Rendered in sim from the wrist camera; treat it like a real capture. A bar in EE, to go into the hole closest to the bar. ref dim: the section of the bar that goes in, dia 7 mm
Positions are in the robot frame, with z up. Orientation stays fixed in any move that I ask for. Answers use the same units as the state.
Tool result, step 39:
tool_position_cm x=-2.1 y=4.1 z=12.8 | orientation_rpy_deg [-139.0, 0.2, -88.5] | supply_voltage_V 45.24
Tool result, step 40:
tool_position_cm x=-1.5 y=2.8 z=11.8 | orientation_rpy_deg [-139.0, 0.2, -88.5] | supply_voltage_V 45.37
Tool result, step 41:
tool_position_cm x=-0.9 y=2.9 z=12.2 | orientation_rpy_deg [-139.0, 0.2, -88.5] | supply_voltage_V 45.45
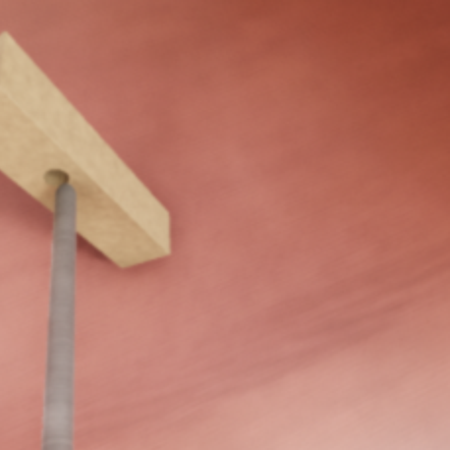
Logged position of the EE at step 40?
x=-1.5 y=2.8 z=11.8

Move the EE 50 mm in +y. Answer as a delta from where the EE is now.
x=0.0 y=5.0 z=0.0
